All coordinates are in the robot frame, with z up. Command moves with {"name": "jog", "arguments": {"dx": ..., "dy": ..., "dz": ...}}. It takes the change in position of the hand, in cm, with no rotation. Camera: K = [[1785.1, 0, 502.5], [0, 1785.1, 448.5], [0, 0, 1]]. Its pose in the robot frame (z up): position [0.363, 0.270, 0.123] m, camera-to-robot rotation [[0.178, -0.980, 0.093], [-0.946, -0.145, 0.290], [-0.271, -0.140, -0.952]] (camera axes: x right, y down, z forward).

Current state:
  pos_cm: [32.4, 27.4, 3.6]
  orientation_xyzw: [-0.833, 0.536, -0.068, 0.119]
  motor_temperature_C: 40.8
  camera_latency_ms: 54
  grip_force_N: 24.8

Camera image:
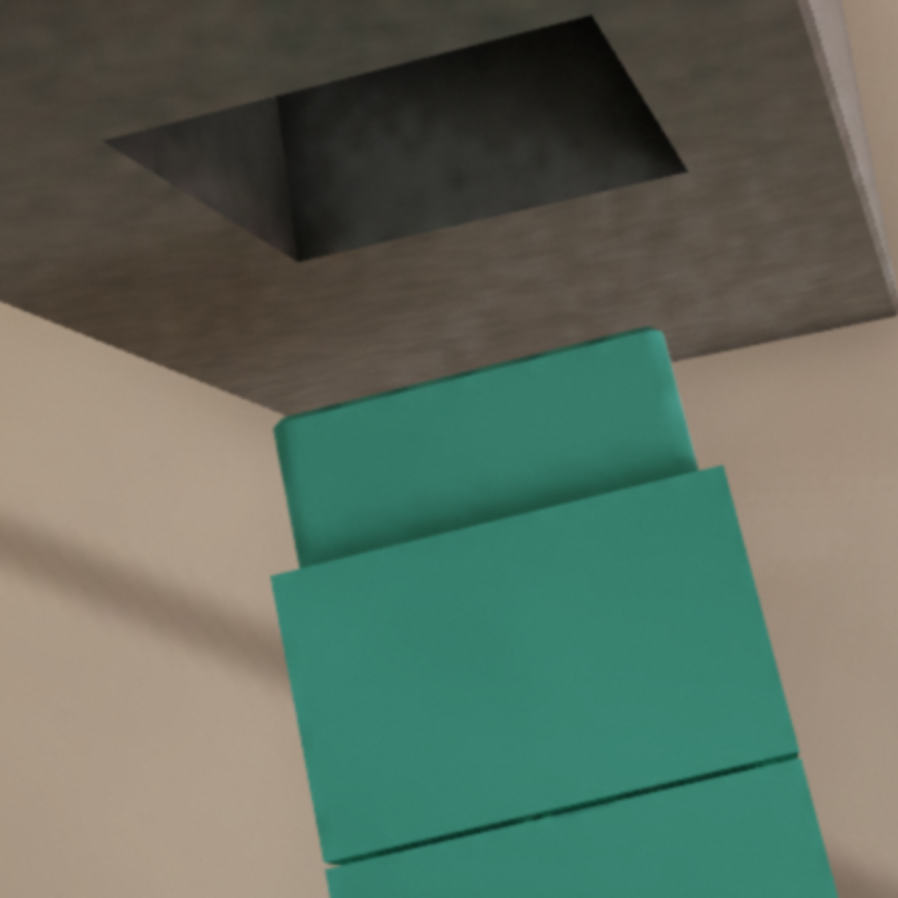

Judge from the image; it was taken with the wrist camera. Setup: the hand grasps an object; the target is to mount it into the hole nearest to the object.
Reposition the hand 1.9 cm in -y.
{"name": "jog", "arguments": {"dx": 0.0, "dy": -1.9, "dz": 0.0}}

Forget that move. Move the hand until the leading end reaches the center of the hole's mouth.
{"name": "jog", "arguments": {"dx": 1.2, "dy": 0.4, "dz": 0.5}}

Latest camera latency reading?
54 ms
